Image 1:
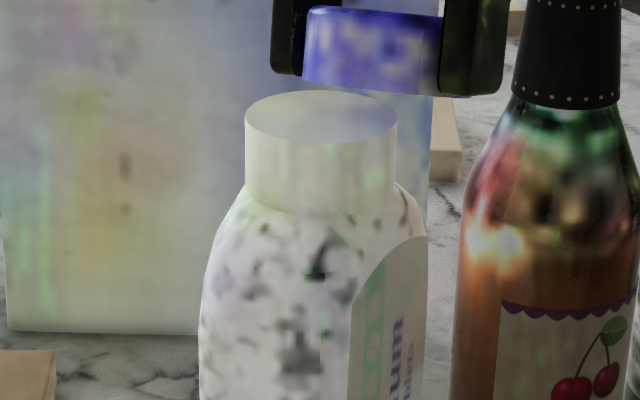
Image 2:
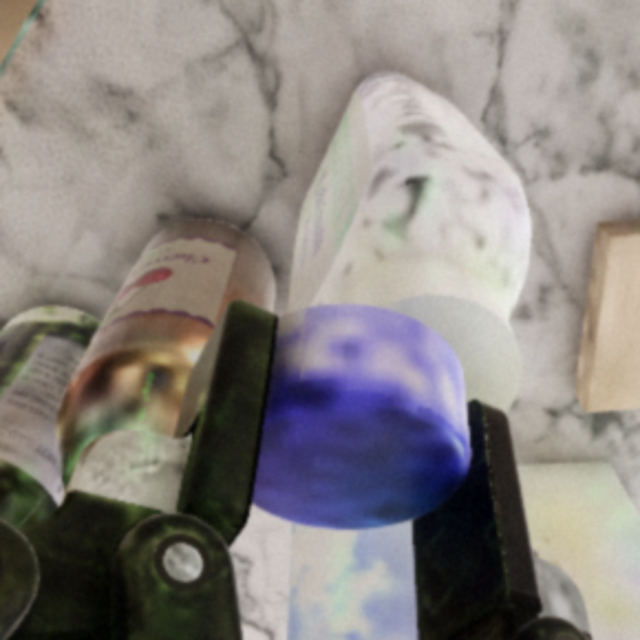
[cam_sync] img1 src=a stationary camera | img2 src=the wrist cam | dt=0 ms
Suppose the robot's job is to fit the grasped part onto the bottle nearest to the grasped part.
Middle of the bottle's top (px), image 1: (320, 115)
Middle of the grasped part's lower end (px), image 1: (386, 89)
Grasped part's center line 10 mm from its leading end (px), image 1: (391, 45)
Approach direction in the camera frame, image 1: [-0.03, 0.91, 0.41]
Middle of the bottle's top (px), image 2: (426, 383)
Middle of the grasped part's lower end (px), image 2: (347, 387)
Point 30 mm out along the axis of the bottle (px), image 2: (450, 489)
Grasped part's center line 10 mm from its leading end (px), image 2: (344, 435)
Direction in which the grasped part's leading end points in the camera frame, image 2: [0.02, -0.80, 0.61]
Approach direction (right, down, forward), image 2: [-0.06, -0.57, 0.82]
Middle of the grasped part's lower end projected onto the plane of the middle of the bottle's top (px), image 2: (346, 361)
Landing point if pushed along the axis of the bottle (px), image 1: (384, 124)

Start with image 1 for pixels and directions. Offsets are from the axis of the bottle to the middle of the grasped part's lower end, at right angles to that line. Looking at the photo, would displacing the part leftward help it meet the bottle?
Yes

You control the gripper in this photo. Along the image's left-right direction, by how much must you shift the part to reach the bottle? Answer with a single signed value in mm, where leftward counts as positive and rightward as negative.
+15.0 mm

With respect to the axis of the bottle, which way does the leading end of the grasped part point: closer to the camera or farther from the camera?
Closer

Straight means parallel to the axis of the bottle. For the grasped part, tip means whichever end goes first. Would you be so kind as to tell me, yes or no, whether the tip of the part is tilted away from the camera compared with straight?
No

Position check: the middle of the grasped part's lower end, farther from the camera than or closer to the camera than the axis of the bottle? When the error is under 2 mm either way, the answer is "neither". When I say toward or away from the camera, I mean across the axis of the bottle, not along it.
Closer

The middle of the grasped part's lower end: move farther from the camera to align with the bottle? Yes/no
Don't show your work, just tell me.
Yes

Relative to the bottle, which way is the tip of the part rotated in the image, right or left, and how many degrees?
Left, 3 degrees

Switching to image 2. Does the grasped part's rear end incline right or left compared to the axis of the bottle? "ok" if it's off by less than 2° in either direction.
Left
